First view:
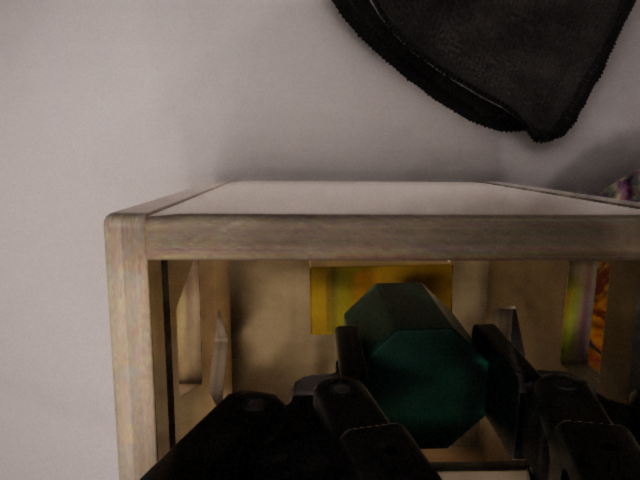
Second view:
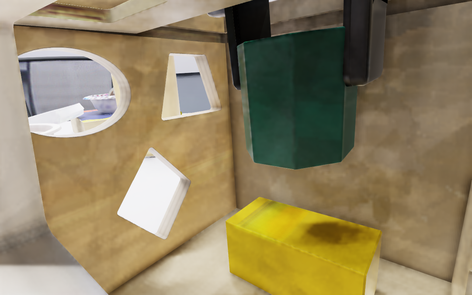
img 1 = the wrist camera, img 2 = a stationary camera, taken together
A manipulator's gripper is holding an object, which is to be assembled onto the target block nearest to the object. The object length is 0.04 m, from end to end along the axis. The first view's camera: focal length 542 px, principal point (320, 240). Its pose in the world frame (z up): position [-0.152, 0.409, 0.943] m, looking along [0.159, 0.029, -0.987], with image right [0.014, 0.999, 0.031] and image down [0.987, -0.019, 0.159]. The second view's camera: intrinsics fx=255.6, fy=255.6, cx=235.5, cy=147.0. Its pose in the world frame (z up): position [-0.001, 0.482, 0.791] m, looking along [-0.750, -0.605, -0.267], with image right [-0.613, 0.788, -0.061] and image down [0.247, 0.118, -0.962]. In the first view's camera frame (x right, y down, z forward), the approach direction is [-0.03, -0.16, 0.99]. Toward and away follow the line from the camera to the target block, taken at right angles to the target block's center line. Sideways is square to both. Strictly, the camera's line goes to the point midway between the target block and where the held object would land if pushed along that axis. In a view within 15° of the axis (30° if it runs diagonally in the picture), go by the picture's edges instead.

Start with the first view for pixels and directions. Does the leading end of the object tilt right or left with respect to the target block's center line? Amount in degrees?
right, 2°

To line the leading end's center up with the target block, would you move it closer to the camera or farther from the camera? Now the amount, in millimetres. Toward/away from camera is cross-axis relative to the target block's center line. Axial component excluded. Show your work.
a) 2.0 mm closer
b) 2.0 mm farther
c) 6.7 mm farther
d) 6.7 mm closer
The first view: leading end at (396, 332), target block at (381, 300)
The second view: leading end at (297, 148), target block at (298, 225)
Let g be the gap along the axis, d the offset away from the first view's camera, and s the offset to the right in the first view
s ≈ -0.7 mm
In the first view it looks 12.3 mm out along the axis: 0.3 g + 0.95 d + 0.01 s = 12.3
In the second view it looks 28.2 mm out along the axis: 0.84 g - 0.53 d + 0.02 s = 28.2
Solving: g = 34.8 mm, d = 2.0 mm
So: a

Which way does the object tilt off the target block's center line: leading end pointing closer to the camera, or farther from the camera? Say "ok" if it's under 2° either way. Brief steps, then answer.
If it were straight, the object would be seen about 21° from end-on
It's seen about 25° from end-on
Its tail end leans 25 - 21 = 4° farther from the camera, so its leading end points closer to the camera
So: closer
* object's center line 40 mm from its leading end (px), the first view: (420, 391)
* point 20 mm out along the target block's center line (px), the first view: (389, 314)
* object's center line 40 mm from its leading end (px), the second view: (292, 36)
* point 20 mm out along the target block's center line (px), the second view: (298, 181)
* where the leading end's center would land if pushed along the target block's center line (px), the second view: (297, 227)
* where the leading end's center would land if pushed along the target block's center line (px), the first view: (382, 304)

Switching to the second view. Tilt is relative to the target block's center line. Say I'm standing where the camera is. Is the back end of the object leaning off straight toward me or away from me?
Toward

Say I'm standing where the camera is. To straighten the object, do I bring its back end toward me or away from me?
Away
